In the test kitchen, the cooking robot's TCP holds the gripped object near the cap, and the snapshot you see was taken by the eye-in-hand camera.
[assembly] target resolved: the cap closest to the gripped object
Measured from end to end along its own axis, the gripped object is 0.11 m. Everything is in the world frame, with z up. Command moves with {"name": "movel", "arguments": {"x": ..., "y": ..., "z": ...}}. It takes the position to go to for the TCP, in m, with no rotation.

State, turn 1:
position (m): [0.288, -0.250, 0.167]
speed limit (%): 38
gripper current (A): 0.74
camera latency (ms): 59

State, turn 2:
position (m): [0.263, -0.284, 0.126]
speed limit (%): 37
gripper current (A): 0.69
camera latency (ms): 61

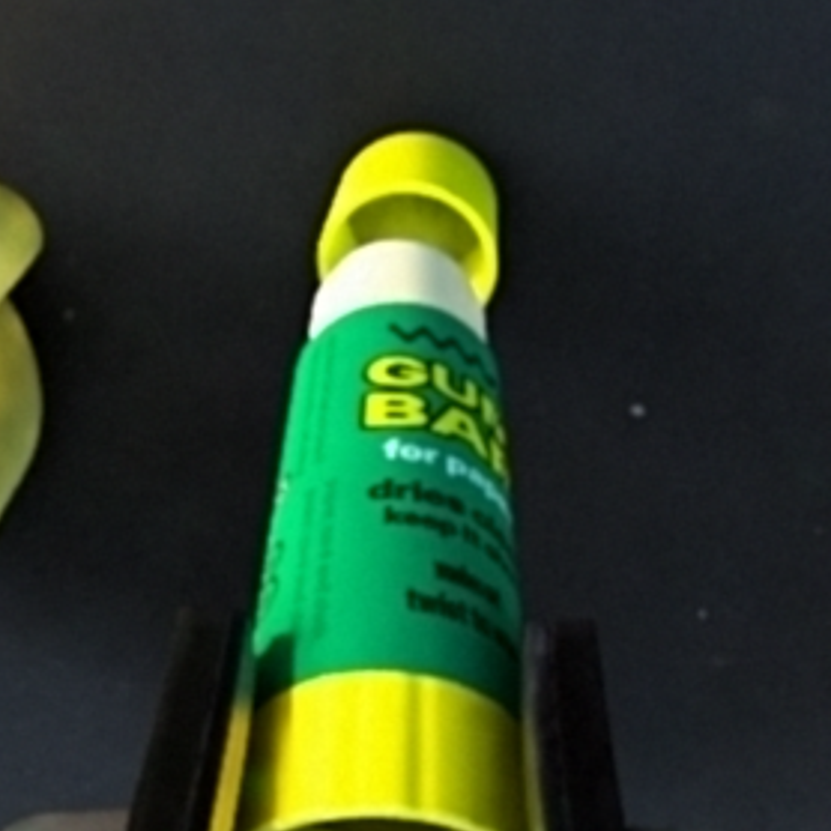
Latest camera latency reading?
61 ms
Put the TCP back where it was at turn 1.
{"name": "movel", "arguments": {"x": 0.288, "y": -0.250, "z": 0.167}}
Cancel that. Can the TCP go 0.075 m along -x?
{"name": "movel", "arguments": {"x": 0.188, "y": -0.284, "z": 0.126}}
